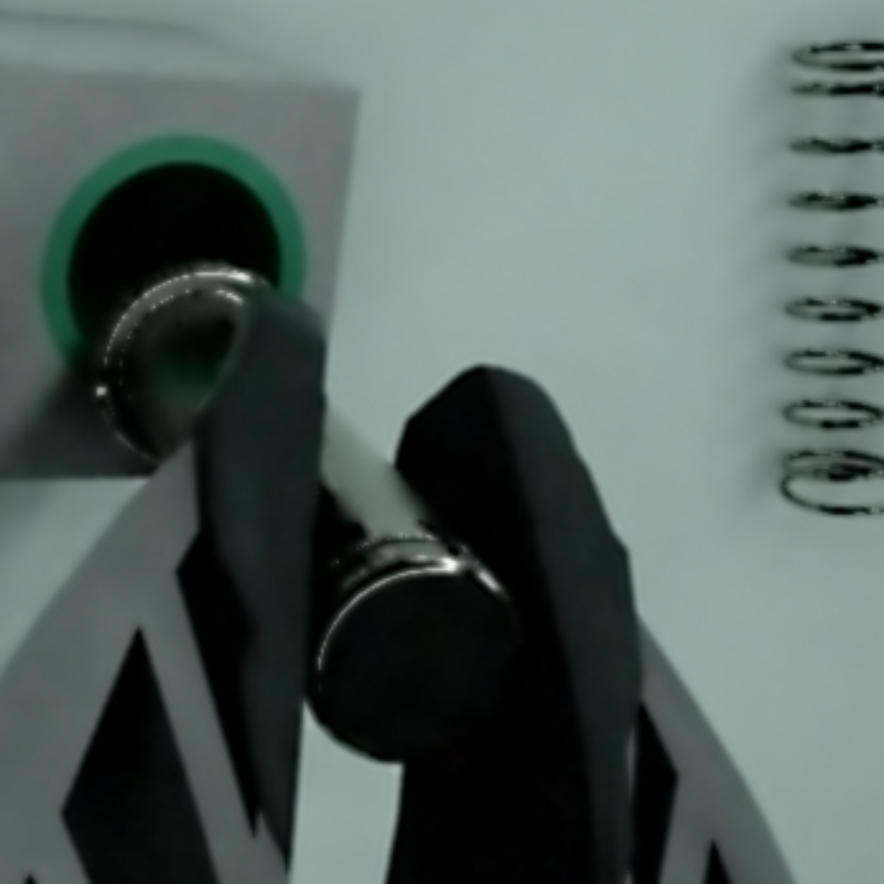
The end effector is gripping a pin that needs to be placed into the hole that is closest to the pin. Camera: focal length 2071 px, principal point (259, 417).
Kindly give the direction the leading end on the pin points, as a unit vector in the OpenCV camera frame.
[-0.22, -0.29, 0.93]

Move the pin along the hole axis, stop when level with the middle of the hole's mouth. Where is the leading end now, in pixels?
(182, 351)

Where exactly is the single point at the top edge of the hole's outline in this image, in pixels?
(175, 162)

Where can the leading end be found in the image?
(194, 359)

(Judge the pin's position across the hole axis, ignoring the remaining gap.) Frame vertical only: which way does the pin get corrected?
Toward the top

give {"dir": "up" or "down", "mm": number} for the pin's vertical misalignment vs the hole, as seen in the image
{"dir": "down", "mm": 6}

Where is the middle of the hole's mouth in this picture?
(176, 275)

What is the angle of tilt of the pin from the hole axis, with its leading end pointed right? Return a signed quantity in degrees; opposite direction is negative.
10

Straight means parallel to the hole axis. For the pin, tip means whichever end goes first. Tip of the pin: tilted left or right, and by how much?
Right by 10°

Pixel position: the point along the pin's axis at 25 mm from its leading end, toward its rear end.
(267, 461)

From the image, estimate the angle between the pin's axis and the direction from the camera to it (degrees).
19
